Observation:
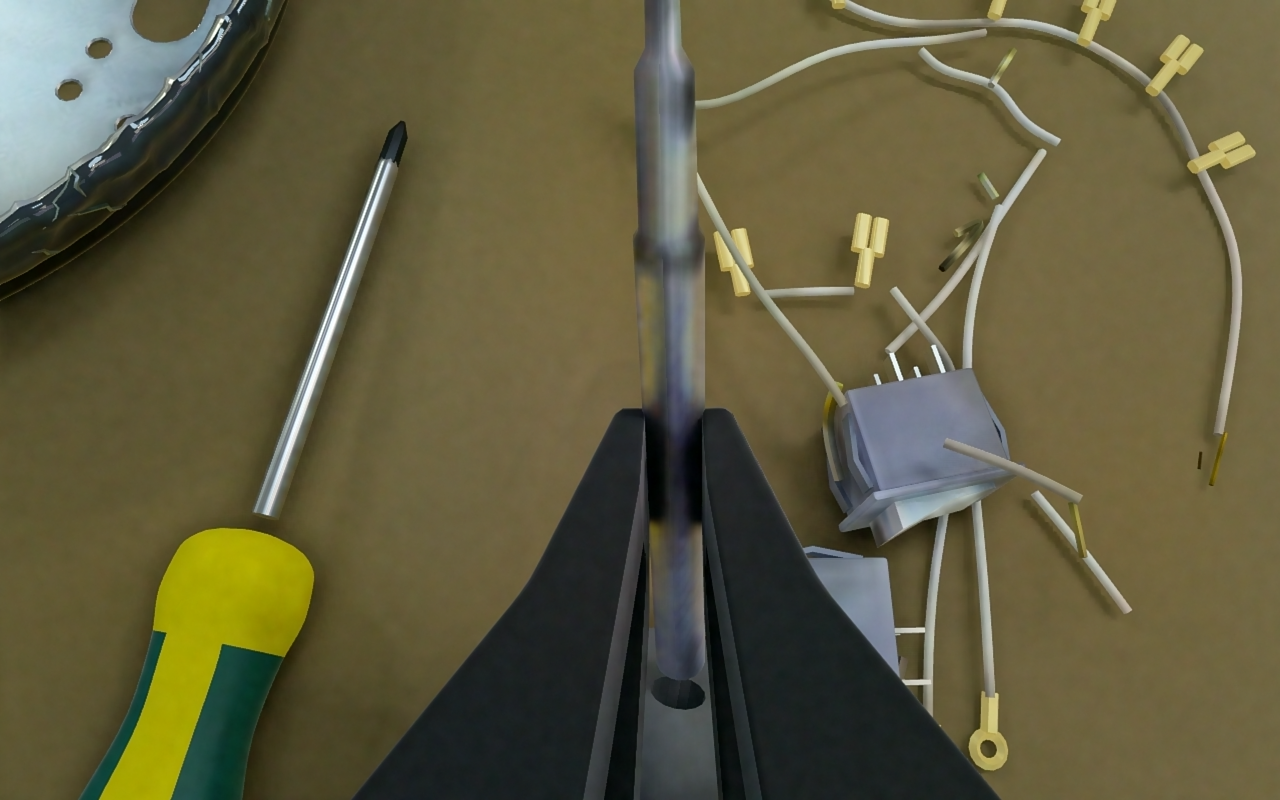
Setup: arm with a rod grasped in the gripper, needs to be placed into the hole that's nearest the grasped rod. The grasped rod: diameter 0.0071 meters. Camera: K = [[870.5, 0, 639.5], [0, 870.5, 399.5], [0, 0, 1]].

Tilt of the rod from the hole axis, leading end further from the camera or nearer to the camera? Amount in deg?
Further, 23°
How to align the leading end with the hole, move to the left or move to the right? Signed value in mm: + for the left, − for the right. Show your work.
Leading end at (680, 662), hole at (677, 692)
Gap along the axis ≈ 4.7 mm
Pushed straight in, it lands at (675, 690)
Its miss has a component of 2.4 px to the left
Scale that way ≈ 6.79 px/mm
Offset = 2.4 / 6.79 = 0.4 mm
Final answer: -0.4
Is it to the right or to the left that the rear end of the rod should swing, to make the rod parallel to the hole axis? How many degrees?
Right, 7°
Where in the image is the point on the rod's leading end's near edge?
(678, 684)
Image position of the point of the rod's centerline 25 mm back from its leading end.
(677, 545)
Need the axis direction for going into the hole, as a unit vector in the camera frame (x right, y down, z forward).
[-0.14, 0.95, 0.27]
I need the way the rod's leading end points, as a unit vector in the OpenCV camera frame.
[0.05, 0.79, 0.61]
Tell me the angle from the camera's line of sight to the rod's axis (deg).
36°
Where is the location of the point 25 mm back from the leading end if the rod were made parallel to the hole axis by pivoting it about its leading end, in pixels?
(707, 505)
